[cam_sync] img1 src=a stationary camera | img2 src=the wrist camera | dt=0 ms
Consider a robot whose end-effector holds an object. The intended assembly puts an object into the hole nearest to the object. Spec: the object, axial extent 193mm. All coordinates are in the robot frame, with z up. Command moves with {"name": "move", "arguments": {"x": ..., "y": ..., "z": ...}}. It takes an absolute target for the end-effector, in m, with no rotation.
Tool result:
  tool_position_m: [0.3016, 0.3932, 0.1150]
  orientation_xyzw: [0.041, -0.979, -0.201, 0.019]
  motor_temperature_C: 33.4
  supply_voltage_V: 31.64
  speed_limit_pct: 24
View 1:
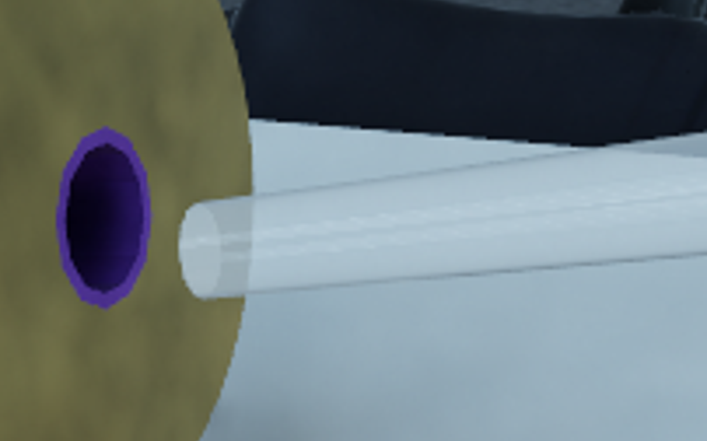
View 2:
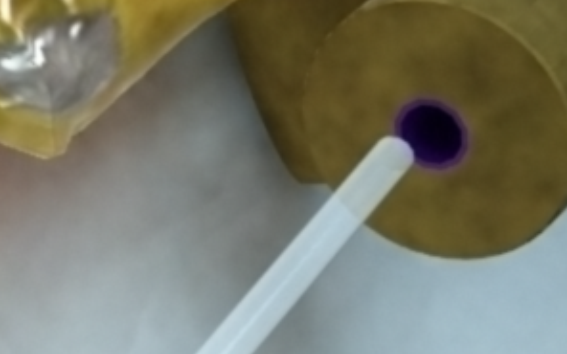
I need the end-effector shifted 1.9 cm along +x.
{"name": "move", "arguments": {"x": 0.3206, "y": 0.3932, "z": 0.1150}}
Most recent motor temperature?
33.4 C
